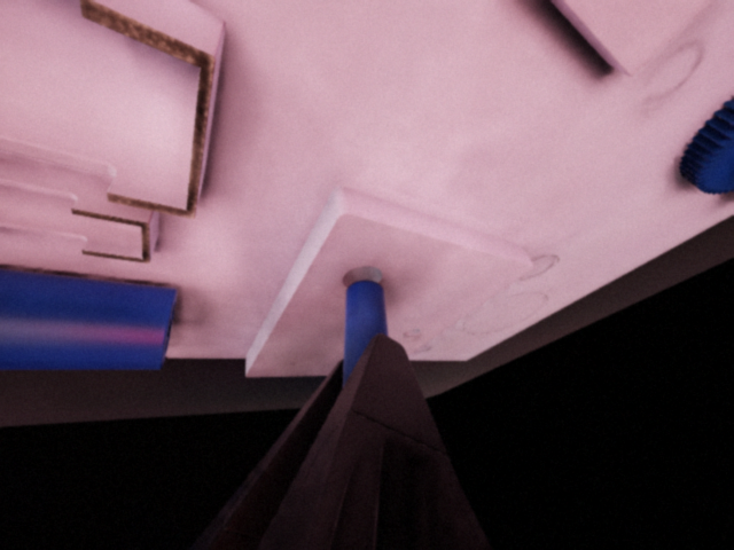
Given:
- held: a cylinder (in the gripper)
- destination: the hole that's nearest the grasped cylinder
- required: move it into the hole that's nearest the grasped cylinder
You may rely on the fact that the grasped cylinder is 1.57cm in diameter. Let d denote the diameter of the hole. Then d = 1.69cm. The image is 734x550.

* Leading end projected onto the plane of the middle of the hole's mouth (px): [362, 278]
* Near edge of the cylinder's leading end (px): [362, 279]
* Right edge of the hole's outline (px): [382, 274]
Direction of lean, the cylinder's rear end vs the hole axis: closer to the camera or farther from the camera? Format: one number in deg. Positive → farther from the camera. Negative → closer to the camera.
-11
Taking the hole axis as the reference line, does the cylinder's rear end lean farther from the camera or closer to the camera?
Closer
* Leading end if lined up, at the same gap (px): [365, 293]
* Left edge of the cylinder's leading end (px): [346, 294]
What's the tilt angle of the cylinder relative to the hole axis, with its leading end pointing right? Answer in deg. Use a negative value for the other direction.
8
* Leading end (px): [365, 292]
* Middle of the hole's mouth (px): [362, 278]
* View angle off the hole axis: 56°
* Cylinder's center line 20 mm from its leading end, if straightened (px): [375, 338]
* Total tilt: 14°
